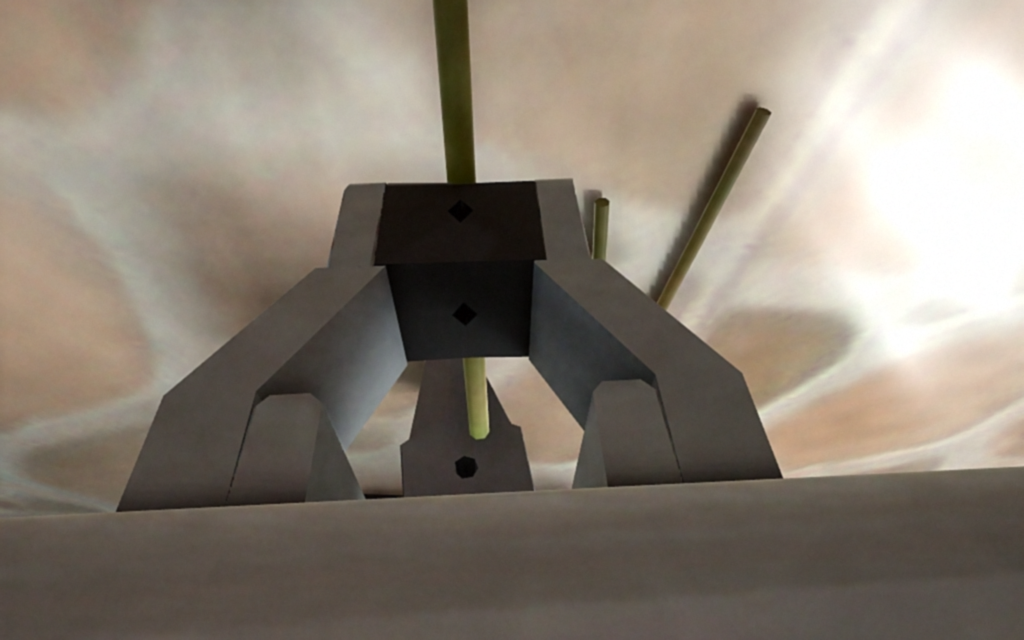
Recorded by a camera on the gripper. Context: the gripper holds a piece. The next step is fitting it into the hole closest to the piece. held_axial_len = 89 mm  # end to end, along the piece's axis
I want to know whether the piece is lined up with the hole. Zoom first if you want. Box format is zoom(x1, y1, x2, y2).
zoom(400, 280, 610, 490)
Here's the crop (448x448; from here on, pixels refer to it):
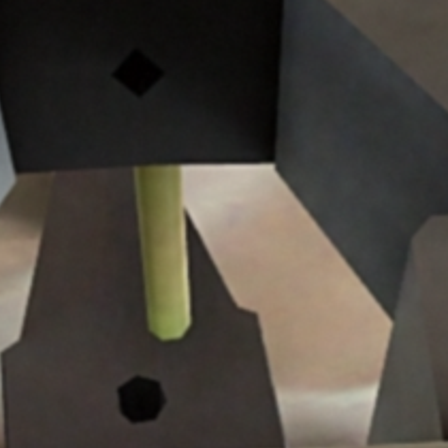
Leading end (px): (169, 322)
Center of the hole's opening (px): (140, 399)
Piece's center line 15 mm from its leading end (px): (162, 223)
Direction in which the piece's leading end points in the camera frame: [0.00, 0.71, 0.71]
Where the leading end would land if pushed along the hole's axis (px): (171, 371)

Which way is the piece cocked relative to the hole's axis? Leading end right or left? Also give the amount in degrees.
Right, 1 deg

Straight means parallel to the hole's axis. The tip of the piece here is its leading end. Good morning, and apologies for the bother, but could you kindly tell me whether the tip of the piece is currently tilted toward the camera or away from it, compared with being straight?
Toward

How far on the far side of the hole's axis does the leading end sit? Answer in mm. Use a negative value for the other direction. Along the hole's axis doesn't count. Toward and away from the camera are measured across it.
+2.8
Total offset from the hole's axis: 4.3 mm
